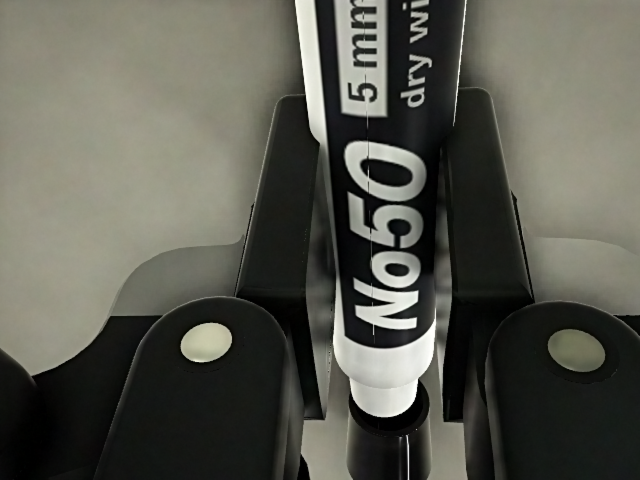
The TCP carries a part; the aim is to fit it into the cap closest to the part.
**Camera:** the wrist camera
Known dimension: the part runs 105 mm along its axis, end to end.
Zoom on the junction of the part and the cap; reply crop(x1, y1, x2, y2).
crop(220, 130, 570, 480)
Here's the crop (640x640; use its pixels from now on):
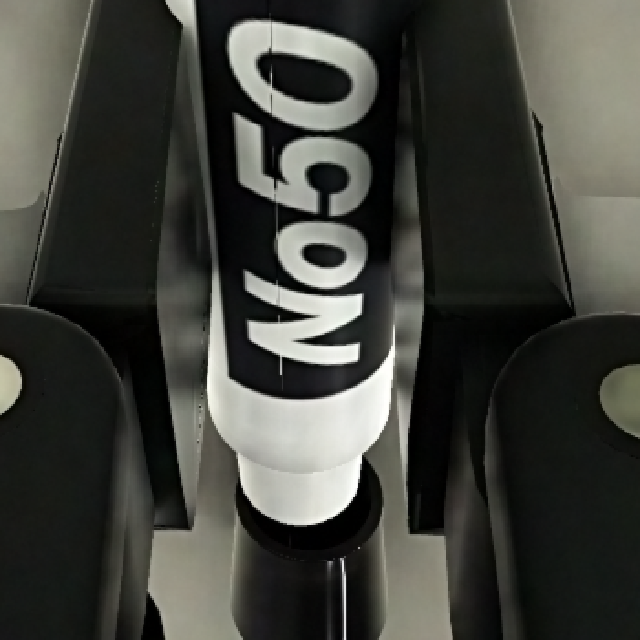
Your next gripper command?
Move the part 1.0 mm right and 1.5 mm away from the camera. Then push it straight in.
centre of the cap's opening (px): (308, 493)
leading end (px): (299, 472)
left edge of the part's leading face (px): (239, 471)
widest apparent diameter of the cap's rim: 126 px
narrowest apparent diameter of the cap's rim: 108 px
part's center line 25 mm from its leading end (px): (297, 307)
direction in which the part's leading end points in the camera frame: [0.08, 0.73, 0.68]
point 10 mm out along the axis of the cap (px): (308, 438)
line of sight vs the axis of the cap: 32°
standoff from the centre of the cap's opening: 6.3 mm
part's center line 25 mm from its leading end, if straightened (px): (297, 307)
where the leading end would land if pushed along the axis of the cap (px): (299, 506)
